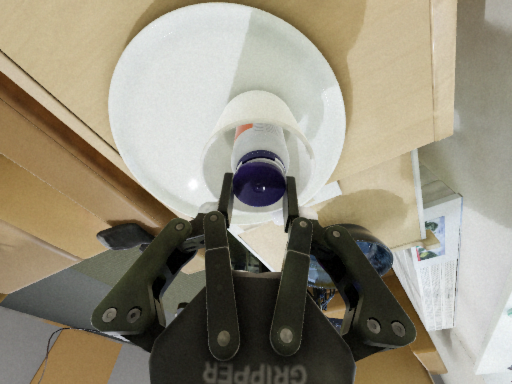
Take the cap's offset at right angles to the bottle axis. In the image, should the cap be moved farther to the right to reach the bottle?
Yes
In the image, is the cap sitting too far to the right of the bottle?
No
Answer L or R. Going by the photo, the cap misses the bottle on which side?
L
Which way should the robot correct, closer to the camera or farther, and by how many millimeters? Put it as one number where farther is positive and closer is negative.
+1.9 mm
